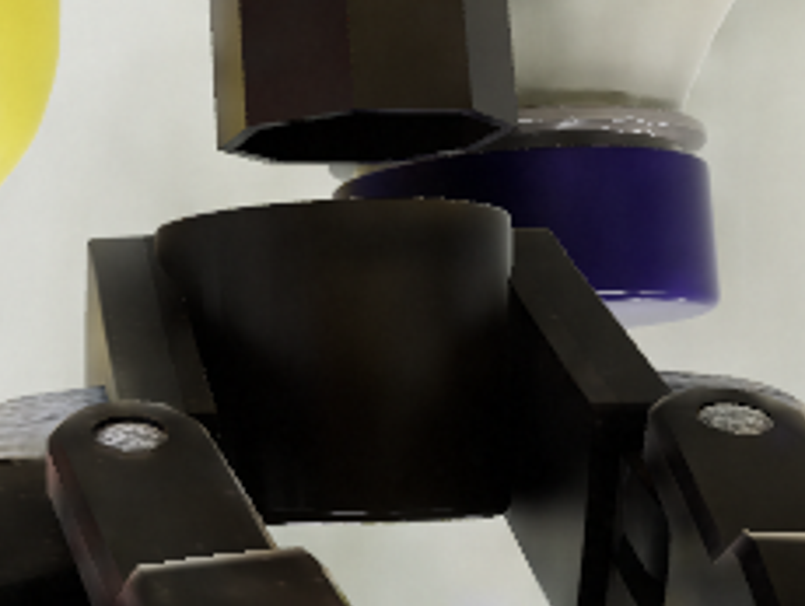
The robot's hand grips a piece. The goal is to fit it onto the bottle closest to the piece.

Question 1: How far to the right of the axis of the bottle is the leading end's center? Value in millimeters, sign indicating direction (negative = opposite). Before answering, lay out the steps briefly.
Leading end at (329, 224), bottle at (366, 139)
Gap along the axis ≈ 6.6 mm
Pushed straight on, it lands at (324, 152)
Its miss has a component of 41.9 px to the left
Scale that way ≈ 11.22 px/mm
Offset = 41.9 / 11.22 = 3.7 mm
So: -3.7
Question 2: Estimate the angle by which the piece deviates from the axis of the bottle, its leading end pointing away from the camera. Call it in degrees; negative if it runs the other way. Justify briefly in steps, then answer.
If it were straight, the piece would be seen about 82° from end-on
It's seen about 82° from end-on
Its tail end leans 82 - 82 = 0°
So: 0
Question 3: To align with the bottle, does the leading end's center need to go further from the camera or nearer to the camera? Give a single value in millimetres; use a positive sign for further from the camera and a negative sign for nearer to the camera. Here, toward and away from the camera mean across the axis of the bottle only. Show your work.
Leading end at (329, 224), bottle at (366, 139)
Gap along the axis ≈ 6.6 mm
Pushed straight on, it lands at (324, 152)
Its miss has a component of 10.6 px further from the camera
Scale that way ≈ 2.09 px/mm
Offset = 10.6 / 2.09 = 5.1 mm
So: -5.1
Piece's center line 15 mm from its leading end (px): (339, 391)
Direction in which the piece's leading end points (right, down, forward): [-0.03, -0.98, 0.21]
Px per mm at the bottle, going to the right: 11.4
